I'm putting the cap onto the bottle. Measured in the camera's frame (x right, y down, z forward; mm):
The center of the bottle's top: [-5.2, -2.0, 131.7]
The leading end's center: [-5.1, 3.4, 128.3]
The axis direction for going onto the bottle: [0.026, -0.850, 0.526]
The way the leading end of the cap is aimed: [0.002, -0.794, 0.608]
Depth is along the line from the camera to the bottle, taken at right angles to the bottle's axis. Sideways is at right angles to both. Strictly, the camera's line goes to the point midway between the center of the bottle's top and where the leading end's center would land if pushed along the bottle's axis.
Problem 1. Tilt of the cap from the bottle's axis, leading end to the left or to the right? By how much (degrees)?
1° left
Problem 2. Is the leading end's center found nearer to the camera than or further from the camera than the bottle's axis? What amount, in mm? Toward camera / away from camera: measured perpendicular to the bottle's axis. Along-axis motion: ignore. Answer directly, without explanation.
0.1 mm nearer
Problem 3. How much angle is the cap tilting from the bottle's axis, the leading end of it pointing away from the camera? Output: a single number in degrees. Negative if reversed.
6
